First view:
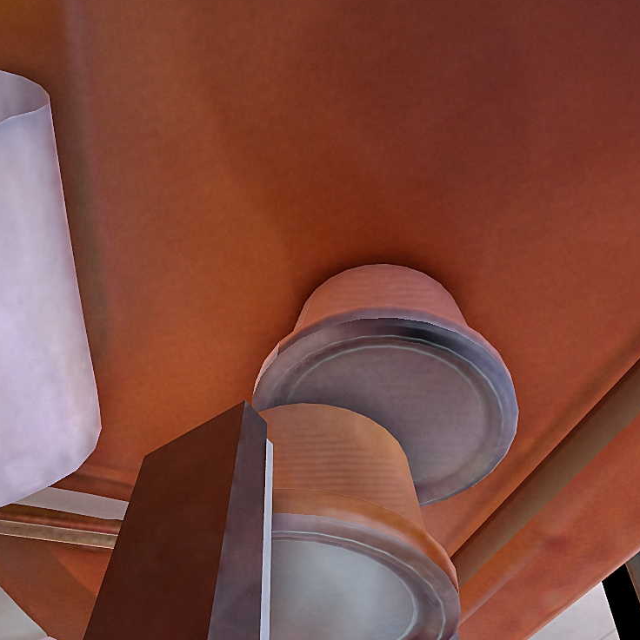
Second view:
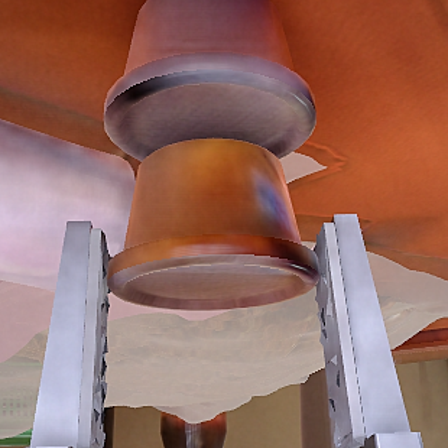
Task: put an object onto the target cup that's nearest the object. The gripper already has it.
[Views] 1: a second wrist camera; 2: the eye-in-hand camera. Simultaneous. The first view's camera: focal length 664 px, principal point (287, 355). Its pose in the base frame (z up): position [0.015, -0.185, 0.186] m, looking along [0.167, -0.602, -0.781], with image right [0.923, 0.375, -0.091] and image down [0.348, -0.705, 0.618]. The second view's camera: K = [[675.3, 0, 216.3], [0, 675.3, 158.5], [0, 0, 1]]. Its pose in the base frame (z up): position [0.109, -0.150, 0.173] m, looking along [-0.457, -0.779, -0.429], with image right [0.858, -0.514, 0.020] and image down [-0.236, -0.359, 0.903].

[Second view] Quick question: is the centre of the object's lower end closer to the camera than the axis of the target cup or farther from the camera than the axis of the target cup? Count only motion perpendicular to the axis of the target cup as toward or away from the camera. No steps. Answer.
farther

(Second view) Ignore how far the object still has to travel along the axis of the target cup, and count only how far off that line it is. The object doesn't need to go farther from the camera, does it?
No, it doesn't.

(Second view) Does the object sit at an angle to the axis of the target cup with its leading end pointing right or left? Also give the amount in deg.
left, 1°

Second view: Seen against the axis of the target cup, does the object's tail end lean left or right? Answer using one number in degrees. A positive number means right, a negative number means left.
1

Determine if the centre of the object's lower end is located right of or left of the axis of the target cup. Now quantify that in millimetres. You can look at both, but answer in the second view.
left, 0.3 mm

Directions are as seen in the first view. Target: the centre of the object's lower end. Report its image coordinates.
(313, 467)

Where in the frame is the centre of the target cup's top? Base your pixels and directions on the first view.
(381, 430)

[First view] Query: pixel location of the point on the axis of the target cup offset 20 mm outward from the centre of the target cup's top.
(384, 537)

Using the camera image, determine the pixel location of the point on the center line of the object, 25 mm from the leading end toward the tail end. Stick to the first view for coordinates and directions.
(300, 611)

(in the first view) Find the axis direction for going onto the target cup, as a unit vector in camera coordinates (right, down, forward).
[0.09, -0.62, 0.78]

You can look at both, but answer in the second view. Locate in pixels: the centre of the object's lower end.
(209, 167)

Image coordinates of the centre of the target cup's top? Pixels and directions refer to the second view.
(210, 131)

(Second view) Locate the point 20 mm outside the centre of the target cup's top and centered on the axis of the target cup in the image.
(212, 229)

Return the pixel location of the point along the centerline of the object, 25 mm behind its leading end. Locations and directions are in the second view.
(213, 285)

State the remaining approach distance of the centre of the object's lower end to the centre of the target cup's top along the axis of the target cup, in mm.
1.9 mm

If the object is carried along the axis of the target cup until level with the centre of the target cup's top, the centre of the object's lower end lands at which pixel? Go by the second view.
(209, 159)

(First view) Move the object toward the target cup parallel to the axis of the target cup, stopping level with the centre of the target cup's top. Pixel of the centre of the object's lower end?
(314, 458)
